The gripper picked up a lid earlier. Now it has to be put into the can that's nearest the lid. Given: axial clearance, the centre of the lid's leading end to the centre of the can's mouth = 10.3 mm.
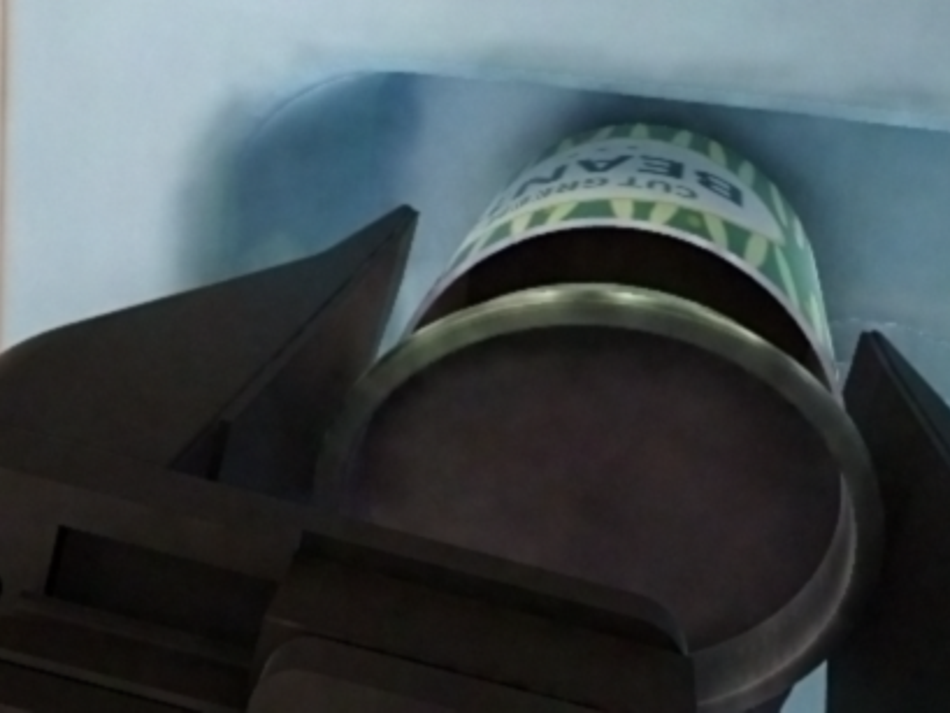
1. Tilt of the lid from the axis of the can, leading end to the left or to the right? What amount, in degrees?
Left, 4°
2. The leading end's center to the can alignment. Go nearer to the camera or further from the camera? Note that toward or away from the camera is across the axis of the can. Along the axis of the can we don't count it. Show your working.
Leading end at (601,478), can at (609,445)
Gap along the axis ≈ 10.3 mm
Pushed straight in, it lands at (609,438)
Its miss has a component of 7.5 px nearer to the camera
Scale that way ≈ 7.16 px/mm
Offset = 7.5 / 7.16 = 1.0 mm
So: Further
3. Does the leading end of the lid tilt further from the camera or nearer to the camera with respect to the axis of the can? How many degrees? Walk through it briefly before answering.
If it were straight, the lid would be seen about 29° from end-on
It's seen about 44° from end-on
Its rear end leans 44 - 29 = 15° further from the camera, so its leading end points nearer to the camera
So: Nearer, 15°
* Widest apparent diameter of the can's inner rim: 457 px
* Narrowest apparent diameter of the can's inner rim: 420 px
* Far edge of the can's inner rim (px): (566,648)
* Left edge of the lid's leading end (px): (368,437)
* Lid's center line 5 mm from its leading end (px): (597,509)
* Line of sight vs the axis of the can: 28°
